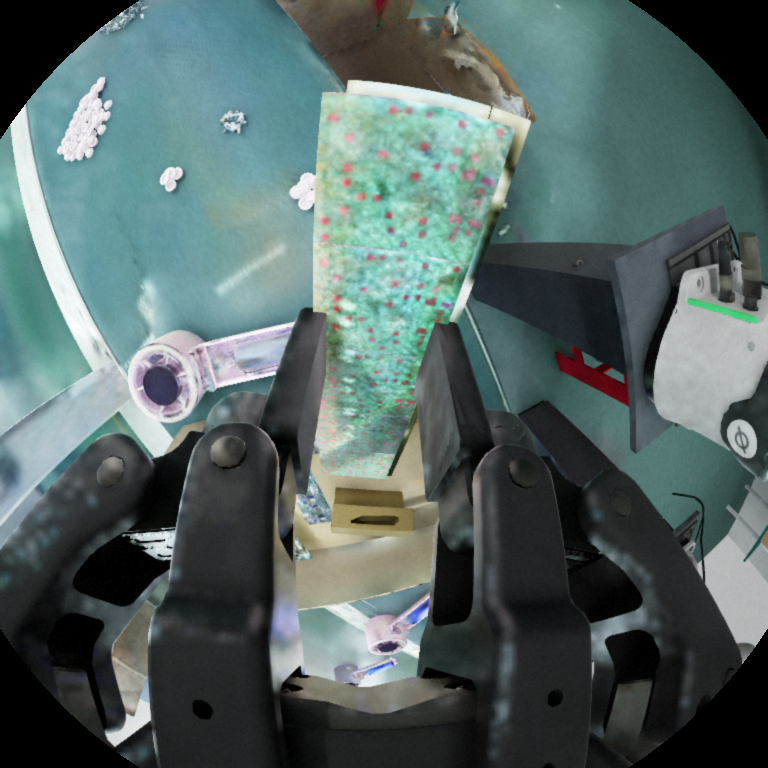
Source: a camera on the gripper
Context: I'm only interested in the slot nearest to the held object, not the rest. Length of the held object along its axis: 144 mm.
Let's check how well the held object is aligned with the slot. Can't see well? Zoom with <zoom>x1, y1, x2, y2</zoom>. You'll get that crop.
<zoom>160, 240, 470, 550</zoom>
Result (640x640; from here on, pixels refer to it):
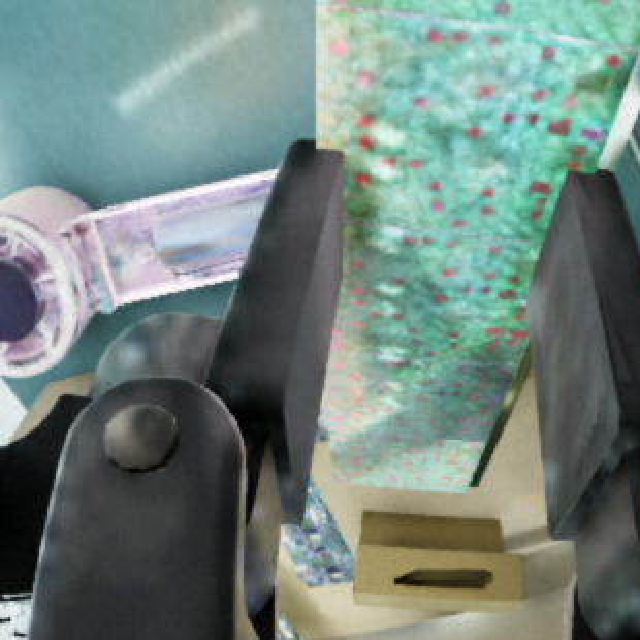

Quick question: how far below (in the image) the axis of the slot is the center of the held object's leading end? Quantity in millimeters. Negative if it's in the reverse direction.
-1.0

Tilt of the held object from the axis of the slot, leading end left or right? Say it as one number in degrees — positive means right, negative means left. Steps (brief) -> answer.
Leading end at (406, 481)
50 mm back along its center line: (427, 371)
If it were straight, that would be at (424, 376)
The difference has a component of 2.2 px right
At about 6.04 px/mm, that's 2.2 / 6.04 = 0.4 mm
Its back end leans asin(0.4 / 50) = 0° that way
Final answer: 0

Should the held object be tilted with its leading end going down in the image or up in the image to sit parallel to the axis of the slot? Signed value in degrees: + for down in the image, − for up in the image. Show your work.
Leading end at (406, 481)
50 mm back along its center line: (427, 371)
If it were straight, that would be at (424, 376)
The difference has a component of 5.4 px up in the image
At about 5.23 px/mm, that's 5.4 / 5.23 = 1.0 mm
Its back end leans asin(1.0 / 50) = 1° that way, so its leading end points down in the image
Final answer: -1
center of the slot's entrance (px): (443, 577)
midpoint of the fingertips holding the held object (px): (444, 212)
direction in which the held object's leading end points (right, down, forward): [-0.14, 0.61, 0.78]
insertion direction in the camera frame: [-0.14, 0.59, 0.79]

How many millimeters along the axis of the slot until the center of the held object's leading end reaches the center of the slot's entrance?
Unclear when looking along the axis: about 93 to 119 mm. A look from the side would settle it.
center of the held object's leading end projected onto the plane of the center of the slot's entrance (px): (390, 572)
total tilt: 1 degree
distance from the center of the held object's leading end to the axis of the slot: 20.1 mm
